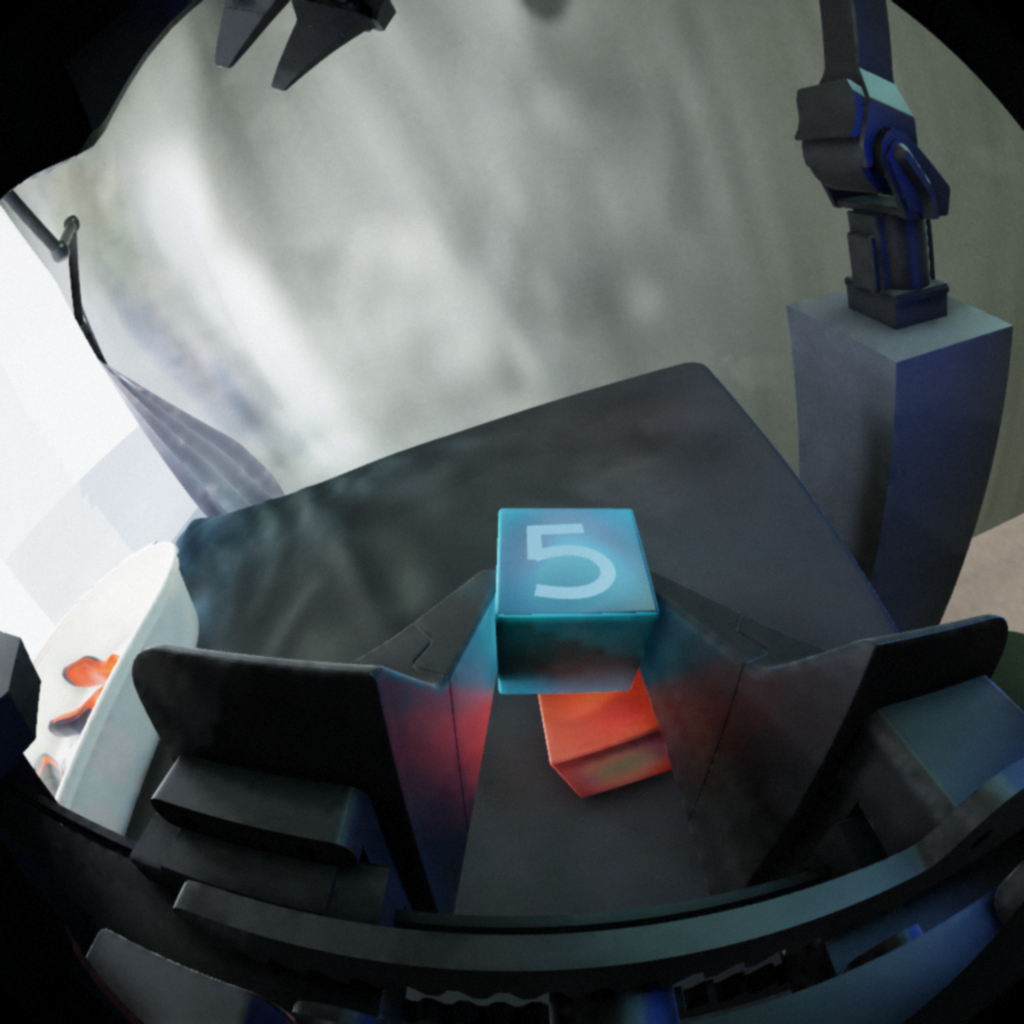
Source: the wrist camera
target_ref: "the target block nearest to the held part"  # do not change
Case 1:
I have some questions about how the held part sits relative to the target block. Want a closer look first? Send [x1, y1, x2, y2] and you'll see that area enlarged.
[400, 500, 700, 800]
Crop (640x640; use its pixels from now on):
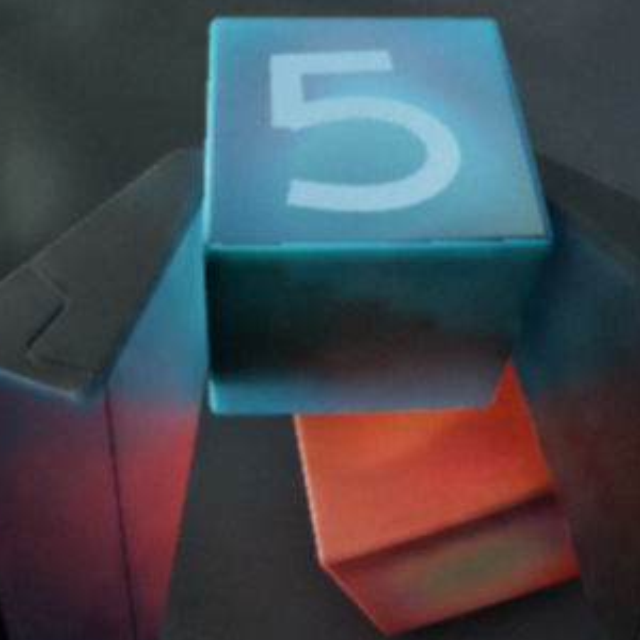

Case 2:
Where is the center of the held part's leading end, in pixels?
(345, 300)

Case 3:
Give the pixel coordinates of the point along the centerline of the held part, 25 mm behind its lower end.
(364, 153)

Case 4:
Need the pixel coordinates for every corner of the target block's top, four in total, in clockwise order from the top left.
(282, 362), (501, 285), (574, 483), (317, 566)

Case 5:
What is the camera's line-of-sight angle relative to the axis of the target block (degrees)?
32°

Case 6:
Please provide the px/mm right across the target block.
8.4

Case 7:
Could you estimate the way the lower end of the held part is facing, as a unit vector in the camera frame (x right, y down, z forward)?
[0.00, 0.76, 0.65]

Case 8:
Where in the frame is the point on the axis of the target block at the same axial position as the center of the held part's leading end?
(381, 350)

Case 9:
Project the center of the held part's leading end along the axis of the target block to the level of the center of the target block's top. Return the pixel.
(382, 373)

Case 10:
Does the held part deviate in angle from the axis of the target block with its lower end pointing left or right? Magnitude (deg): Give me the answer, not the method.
Left, 19°

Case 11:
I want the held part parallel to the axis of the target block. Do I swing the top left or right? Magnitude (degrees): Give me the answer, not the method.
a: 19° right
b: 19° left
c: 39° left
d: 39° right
b

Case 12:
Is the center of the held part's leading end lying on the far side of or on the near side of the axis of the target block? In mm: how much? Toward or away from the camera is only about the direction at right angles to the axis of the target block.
Far side, 8.7 mm

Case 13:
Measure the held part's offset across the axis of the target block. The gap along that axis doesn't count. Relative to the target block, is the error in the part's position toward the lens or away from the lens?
Away from the lens

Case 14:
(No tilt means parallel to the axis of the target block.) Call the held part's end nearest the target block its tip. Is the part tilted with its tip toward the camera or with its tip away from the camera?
It's tilted 10° with its tip away from the camera.

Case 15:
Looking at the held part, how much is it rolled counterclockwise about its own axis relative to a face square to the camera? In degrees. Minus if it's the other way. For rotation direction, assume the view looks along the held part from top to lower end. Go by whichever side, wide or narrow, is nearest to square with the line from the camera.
10

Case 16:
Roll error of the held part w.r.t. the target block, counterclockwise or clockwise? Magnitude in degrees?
Clockwise, 7°

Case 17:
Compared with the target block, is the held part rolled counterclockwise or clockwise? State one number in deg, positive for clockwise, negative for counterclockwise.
7

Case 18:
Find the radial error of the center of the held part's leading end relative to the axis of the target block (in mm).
8.8 mm
